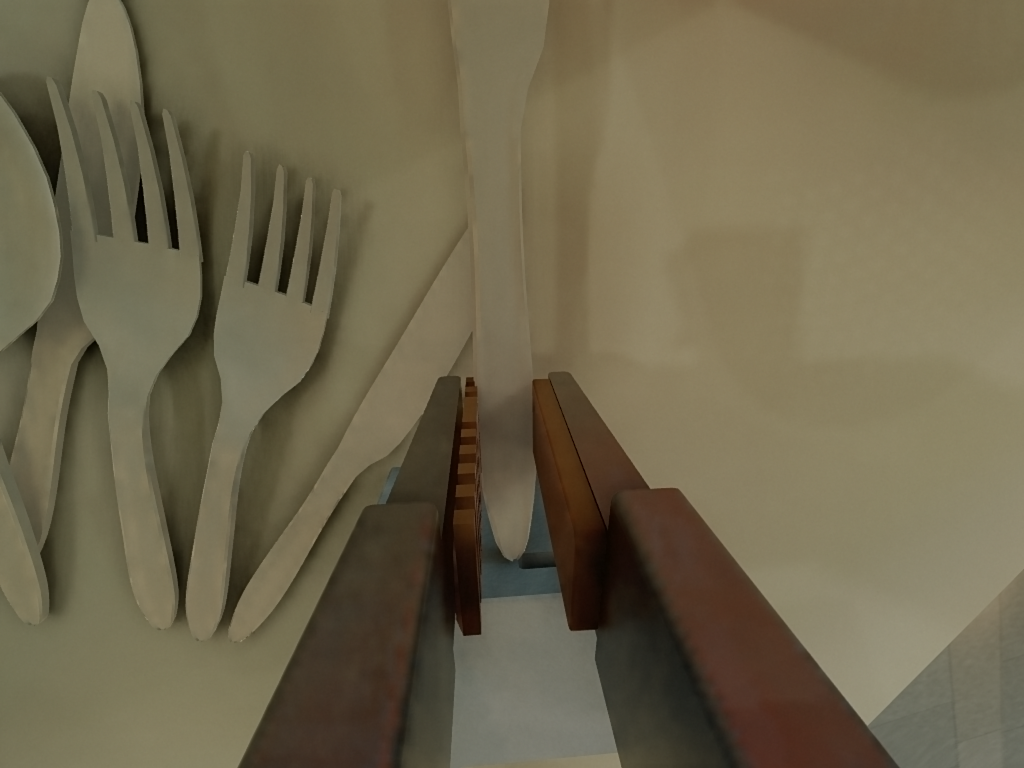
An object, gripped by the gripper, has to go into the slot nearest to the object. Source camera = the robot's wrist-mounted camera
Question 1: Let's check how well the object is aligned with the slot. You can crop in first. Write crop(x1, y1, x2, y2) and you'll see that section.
crop(410, 410, 670, 670)
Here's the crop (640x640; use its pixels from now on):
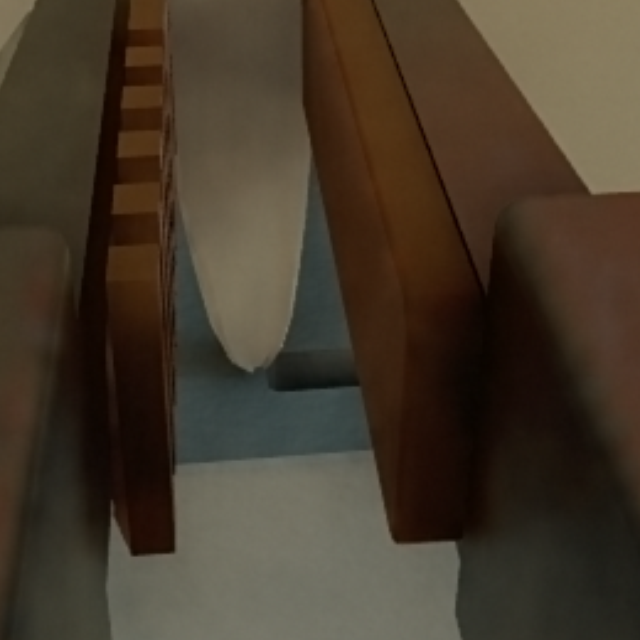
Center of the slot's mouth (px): (341, 367)
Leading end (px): (253, 360)
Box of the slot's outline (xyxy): [264, 343, 421, 392]
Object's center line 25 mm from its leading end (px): (239, 94)
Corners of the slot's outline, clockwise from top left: (264, 353), (409, 343), (421, 381), (268, 392)
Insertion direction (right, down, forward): [0.03, 0.94, 0.34]
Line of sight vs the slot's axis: 47 degrees
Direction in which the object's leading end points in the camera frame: [0.04, 0.94, 0.34]
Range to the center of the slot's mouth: 9.2 cm
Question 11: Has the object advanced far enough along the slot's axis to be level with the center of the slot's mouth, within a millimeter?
Yes
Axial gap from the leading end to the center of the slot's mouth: 0.6 mm
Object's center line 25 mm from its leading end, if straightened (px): (242, 95)
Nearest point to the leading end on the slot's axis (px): (341, 362)
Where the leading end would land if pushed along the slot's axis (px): (253, 365)
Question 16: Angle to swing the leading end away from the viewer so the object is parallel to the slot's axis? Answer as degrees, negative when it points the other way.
0
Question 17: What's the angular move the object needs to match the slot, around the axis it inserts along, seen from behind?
19 degrees clockwise
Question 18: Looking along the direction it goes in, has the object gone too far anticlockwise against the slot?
Yes
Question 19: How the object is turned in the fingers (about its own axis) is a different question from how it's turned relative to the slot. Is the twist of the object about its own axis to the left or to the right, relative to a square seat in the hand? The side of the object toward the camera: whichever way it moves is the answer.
Right
